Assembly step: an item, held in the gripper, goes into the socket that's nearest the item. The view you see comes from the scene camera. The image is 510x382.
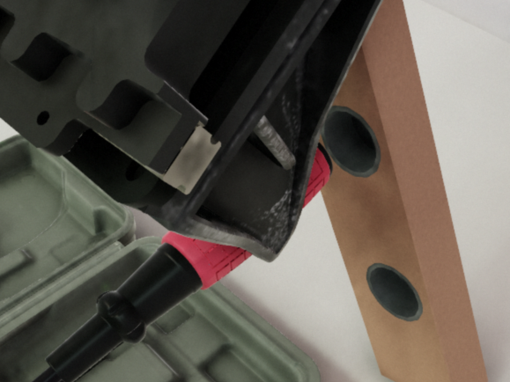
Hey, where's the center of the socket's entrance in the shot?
(349, 142)
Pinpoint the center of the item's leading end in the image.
(314, 152)
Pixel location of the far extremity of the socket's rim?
(332, 153)
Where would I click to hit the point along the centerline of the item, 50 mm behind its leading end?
(198, 252)
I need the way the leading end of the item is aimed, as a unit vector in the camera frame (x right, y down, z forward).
[0.69, -0.60, 0.41]
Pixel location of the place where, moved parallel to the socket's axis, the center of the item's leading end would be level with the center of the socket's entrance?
(341, 135)
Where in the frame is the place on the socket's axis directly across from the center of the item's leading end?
(323, 159)
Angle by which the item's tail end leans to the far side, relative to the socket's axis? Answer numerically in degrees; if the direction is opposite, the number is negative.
4
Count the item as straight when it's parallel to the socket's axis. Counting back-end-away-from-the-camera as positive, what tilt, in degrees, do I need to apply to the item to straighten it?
-4 degrees
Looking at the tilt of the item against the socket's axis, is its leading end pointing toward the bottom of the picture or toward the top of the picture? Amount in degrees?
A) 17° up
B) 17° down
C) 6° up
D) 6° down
C
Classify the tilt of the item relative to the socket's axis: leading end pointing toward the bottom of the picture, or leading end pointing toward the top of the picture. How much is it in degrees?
up, 6°
